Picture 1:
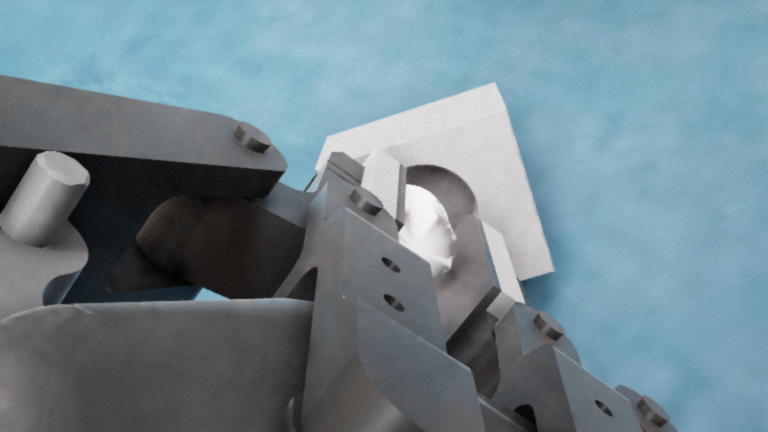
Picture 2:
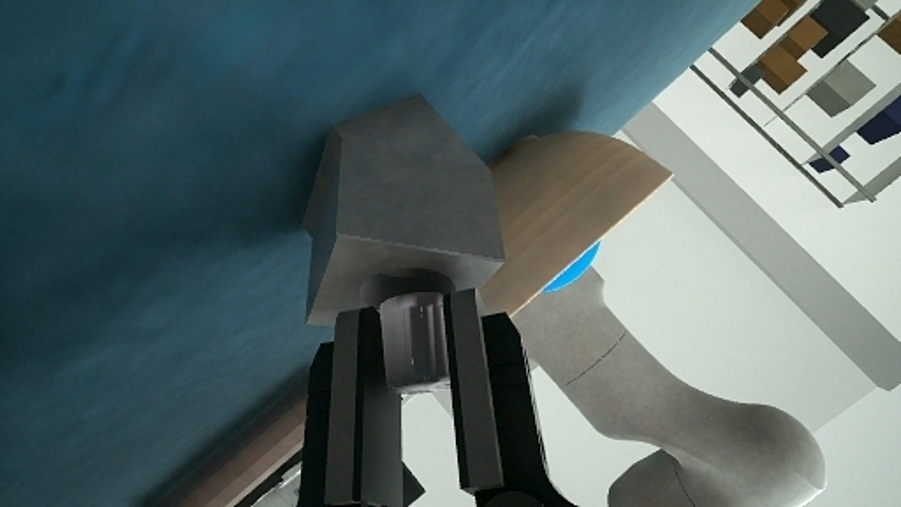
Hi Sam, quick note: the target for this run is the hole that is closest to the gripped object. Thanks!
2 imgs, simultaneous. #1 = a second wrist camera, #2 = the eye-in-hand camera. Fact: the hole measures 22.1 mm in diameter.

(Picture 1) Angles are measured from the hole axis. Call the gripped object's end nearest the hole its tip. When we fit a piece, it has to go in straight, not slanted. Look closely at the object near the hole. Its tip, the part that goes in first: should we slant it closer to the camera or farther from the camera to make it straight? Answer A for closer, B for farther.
A
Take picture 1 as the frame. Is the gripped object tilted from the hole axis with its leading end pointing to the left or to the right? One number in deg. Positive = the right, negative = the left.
-6
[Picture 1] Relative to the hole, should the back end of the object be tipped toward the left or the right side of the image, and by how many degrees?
Toward the left side, 6 degrees
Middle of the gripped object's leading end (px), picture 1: [404, 226]
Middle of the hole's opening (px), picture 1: [424, 216]
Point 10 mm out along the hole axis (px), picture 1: [424, 233]
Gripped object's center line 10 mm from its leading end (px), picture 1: [409, 238]
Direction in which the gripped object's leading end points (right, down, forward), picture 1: [-0.07, -0.21, 0.97]
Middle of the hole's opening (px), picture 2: [408, 292]
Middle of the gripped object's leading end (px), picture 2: [418, 305]
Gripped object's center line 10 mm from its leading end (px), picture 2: [421, 349]
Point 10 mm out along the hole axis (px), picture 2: [409, 332]
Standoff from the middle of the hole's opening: 5 mm
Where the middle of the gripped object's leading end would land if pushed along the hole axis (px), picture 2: [417, 285]
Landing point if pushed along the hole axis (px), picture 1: [405, 217]
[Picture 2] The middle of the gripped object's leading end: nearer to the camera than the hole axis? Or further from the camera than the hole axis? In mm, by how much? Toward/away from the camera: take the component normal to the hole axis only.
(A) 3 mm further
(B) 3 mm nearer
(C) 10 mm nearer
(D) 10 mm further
B
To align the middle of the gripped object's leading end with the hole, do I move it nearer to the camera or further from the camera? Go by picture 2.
Further
